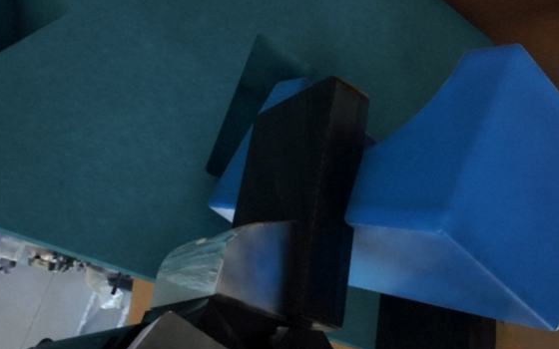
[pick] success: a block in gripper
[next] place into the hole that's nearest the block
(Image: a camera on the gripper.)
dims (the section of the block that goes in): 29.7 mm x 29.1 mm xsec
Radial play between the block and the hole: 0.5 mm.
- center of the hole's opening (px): [290, 131]
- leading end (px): [292, 180]
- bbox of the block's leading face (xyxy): [203, 80, 367, 276]
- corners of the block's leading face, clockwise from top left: [276, 80], [367, 159], [308, 276], [203, 204]
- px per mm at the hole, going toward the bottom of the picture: 4.8
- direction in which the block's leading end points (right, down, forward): [-0.63, 0.03, 0.77]
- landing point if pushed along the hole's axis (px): [289, 179]
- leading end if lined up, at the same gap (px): [293, 131]
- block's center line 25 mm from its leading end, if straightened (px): [372, 182]

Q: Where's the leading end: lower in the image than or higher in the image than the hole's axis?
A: lower

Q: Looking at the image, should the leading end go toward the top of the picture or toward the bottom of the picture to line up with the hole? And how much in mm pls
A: 10.1 mm up

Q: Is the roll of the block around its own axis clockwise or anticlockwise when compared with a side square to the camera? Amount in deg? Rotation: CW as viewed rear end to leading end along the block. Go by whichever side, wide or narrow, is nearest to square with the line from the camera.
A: 31° clockwise

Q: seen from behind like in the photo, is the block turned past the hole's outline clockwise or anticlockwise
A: clockwise

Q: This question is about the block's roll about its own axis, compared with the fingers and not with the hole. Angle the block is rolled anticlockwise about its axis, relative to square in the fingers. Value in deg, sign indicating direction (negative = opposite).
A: -11

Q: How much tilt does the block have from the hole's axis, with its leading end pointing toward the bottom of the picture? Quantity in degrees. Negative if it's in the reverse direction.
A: 0

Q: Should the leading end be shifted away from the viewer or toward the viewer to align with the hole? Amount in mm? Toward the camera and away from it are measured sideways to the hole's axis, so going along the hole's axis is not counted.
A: 0.5 mm away
